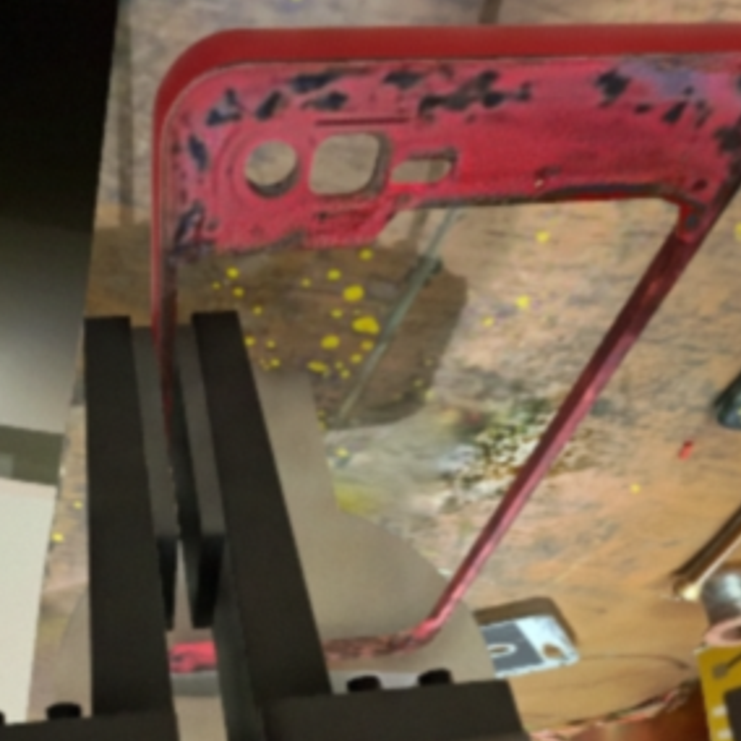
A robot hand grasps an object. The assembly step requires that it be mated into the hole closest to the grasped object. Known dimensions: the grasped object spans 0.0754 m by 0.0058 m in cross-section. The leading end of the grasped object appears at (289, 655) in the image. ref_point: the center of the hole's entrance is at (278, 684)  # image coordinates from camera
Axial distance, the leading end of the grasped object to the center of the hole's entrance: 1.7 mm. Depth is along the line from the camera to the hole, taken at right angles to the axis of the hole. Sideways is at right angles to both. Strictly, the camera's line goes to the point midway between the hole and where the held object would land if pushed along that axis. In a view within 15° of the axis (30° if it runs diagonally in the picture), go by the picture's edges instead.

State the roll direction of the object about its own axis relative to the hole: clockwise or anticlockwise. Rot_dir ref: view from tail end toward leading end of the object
anticlockwise
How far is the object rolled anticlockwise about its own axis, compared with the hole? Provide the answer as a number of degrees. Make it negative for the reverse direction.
+8
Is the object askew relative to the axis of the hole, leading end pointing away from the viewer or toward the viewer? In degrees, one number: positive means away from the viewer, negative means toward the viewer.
-2
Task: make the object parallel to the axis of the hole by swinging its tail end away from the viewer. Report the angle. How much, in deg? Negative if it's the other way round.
-2
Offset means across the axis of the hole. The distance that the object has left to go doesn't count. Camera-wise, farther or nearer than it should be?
Farther
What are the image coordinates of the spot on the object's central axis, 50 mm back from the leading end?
(323, 558)
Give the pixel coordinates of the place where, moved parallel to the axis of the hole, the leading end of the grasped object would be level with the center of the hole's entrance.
(288, 658)
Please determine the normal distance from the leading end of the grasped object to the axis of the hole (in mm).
8 mm
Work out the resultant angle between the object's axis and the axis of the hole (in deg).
2 degrees
